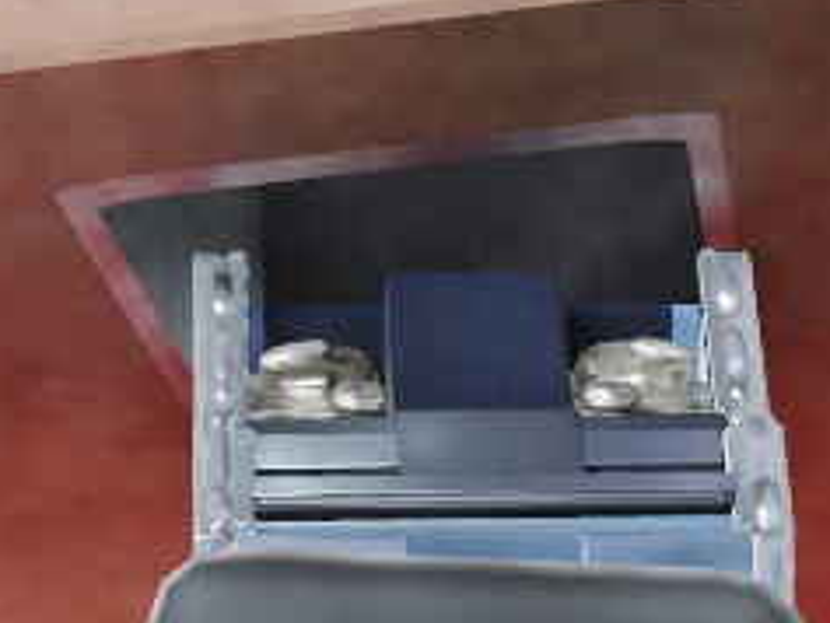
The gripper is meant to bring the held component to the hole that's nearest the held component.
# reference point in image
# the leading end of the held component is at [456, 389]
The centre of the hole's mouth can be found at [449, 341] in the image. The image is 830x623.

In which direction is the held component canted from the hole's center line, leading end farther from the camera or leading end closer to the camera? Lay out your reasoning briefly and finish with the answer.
If it were straight, the held component would be seen about 65° from end-on
It's seen about 61° from end-on
Its back end leans 65 - 61 = 4° closer to the camera, so its leading end points farther from the camera
So: farther
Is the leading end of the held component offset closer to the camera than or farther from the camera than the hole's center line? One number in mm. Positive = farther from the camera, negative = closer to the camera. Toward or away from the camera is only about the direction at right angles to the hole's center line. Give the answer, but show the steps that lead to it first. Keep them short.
Leading end at [456, 389], hole at [449, 341]
Gap along the axis ≈ 2.7 mm
Pushed straight in, it lands at [454, 345]
Its miss has a component of 4.3 px farther from the camera
Scale that way ≈ 7.92 px/mm
Offset = 4.3 / 7.92 = 0.5 mm
So: 0.5
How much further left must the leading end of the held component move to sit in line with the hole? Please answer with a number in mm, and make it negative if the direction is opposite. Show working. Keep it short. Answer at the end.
Leading end at [456, 389], hole at [449, 341]
Gap along the axis ≈ 2.7 mm
Pushed straight in, it lands at [454, 345]
Its miss has a component of 4.5 px right
Scale that way ≈ 17.94 px/mm
Offset = 4.5 / 17.94 = 0.3 mm
So: 0.3
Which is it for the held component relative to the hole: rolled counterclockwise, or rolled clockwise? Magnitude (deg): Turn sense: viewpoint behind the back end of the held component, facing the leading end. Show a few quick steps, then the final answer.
Across its leading end, its midline runs from [201, 392] to [707, 387]
Matched to the hole, that would run from [209, 418] to [709, 360]
So it's rolled about 13° clockwise
So: 13° clockwise
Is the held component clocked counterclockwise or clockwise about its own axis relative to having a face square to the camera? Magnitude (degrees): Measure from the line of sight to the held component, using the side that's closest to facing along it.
5° clockwise
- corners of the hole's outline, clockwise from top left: [91, 203], [688, 133], [736, 450], [268, 499]
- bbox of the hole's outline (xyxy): [91, 133, 736, 499]
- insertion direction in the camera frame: [-0.05, -0.94, 0.33]
